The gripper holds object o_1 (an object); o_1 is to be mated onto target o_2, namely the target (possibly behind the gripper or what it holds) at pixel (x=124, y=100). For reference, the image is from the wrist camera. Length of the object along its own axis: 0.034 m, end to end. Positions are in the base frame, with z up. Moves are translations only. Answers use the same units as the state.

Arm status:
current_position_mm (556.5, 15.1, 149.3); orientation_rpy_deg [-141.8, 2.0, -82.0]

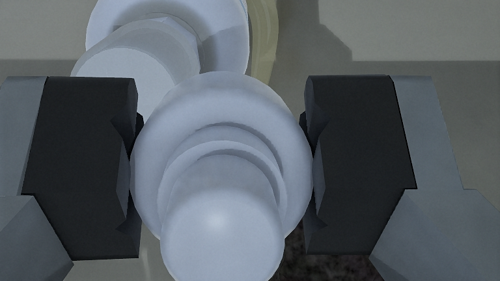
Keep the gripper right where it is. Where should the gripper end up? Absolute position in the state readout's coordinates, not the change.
(556.5, 15.1, 149.3)
